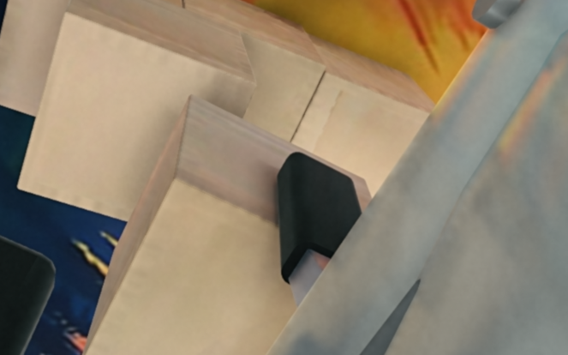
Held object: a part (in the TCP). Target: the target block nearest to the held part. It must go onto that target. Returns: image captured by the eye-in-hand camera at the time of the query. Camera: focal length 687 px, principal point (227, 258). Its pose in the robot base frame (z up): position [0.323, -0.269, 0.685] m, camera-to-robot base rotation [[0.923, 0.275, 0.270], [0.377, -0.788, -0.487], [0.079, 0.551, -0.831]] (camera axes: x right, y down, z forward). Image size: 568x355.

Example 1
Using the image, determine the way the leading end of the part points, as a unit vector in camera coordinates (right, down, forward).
[0.01, -0.51, 0.86]
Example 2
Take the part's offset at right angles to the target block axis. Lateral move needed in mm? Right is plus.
14.0 mm
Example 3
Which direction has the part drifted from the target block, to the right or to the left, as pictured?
It has drifted to the left.
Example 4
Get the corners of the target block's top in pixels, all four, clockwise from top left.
(239, 30), (328, 65), (266, 193), (184, 166)
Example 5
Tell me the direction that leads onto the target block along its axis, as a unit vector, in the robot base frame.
[0.00, 0.00, -1.00]
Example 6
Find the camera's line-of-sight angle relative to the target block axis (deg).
23
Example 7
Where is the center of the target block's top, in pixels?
(253, 117)
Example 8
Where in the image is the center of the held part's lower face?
(235, 216)
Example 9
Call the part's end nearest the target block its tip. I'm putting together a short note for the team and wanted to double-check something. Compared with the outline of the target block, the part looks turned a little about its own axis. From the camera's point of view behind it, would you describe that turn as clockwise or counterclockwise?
Clockwise
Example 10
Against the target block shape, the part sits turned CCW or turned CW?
CW
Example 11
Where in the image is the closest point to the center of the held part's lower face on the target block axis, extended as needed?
(279, 205)
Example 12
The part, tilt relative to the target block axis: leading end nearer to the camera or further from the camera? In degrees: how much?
4 deg further
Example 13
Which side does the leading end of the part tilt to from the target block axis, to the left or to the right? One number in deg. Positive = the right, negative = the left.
4
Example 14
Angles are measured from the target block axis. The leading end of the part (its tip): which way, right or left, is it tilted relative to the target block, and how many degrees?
Right, 4°
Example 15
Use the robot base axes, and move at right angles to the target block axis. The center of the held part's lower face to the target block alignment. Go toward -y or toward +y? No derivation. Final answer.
+y
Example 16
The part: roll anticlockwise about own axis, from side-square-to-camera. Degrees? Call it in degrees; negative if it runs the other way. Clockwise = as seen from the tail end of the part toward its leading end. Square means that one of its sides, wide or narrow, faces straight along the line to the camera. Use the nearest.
-27
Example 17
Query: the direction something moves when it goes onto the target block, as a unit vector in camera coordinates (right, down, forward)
[-0.08, -0.55, 0.83]
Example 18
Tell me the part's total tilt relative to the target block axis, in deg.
6
